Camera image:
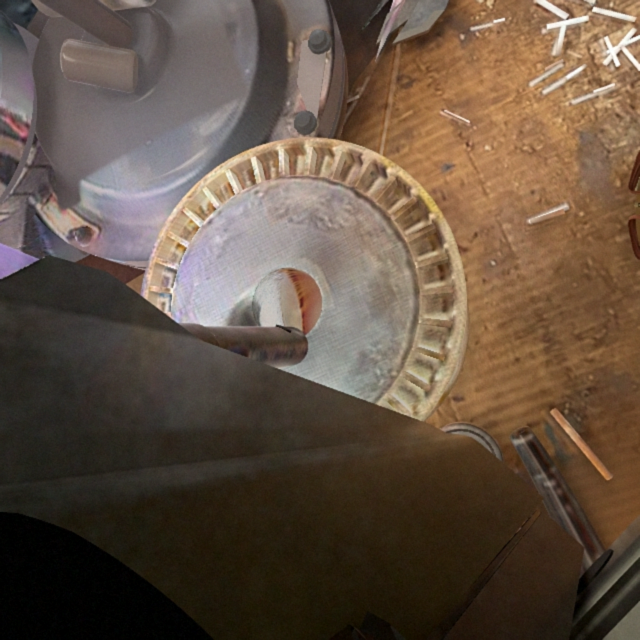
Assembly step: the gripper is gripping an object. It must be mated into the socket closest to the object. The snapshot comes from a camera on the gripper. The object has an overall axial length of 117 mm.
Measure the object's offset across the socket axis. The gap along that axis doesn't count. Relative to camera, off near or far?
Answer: Near
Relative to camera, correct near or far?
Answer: Far
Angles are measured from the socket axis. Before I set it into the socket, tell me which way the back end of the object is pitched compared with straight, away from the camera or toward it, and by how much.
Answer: Toward the camera by 2°
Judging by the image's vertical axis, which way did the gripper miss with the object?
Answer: Down
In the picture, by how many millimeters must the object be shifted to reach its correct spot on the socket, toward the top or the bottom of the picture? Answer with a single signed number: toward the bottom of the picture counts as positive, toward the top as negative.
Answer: -14.3 mm
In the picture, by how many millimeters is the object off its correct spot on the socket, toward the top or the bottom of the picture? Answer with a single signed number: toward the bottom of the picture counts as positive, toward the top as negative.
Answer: +14.3 mm
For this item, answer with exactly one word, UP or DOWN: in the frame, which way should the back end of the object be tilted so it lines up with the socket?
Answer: UP
